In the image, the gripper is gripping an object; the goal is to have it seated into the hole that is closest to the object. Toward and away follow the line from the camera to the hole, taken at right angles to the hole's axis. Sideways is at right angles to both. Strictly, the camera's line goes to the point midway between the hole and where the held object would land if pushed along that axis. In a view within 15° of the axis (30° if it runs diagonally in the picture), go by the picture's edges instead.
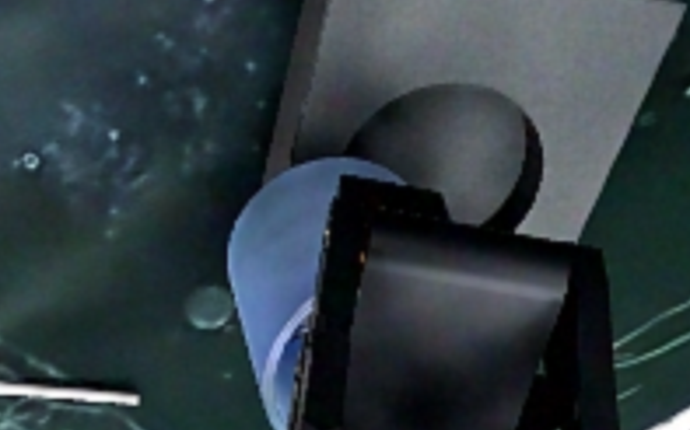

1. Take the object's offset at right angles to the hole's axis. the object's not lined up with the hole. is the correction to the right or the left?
to the right
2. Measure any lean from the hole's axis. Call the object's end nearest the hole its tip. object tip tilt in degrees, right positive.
-6
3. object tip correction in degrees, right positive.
6
